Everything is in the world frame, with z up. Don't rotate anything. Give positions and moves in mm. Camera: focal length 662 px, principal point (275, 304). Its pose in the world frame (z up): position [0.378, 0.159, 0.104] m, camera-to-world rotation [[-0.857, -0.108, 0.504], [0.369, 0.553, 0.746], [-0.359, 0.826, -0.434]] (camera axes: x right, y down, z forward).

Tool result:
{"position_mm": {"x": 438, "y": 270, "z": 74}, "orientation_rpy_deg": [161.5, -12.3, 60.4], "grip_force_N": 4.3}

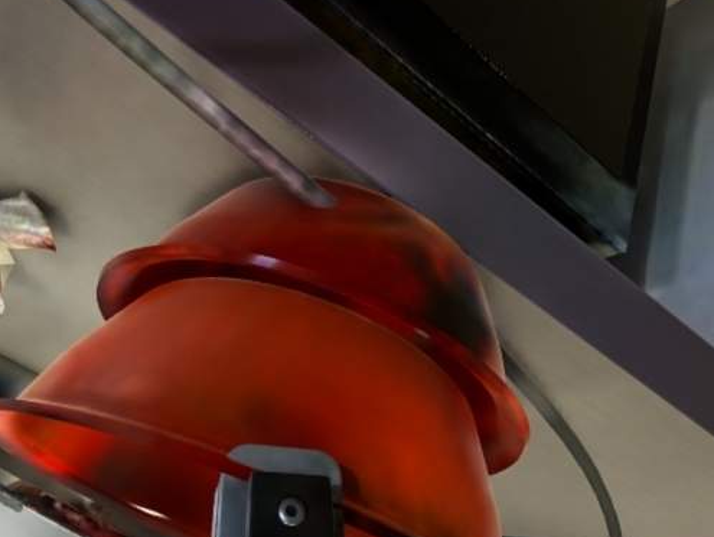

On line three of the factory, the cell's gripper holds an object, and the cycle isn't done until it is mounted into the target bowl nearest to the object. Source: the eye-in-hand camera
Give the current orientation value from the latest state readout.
[161.5, -12.3, 60.4]
